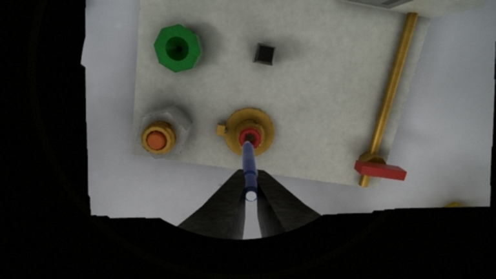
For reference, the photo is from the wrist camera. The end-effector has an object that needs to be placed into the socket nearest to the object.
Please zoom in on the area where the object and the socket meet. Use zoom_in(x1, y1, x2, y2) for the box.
zoom_in(190, 100, 290, 200)
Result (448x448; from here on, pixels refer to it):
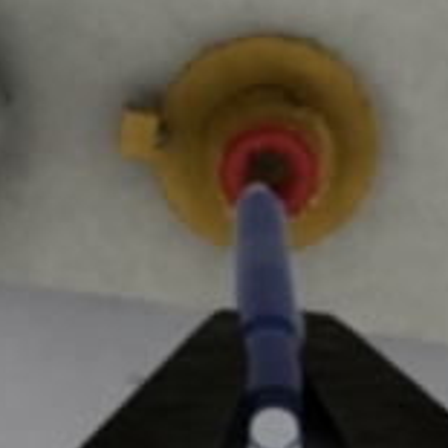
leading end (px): (257, 193)
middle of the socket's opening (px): (269, 175)
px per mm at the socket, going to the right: 5.6
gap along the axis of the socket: 27.9 mm
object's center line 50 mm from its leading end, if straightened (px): (269, 309)
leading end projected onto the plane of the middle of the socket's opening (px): (252, 149)

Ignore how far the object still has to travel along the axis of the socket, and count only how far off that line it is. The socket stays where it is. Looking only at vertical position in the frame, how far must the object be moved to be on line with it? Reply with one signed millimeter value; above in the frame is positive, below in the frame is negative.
-4.8 mm

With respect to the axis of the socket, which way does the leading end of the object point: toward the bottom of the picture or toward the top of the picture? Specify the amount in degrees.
up, 1°
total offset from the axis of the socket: 5.7 mm
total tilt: 1°
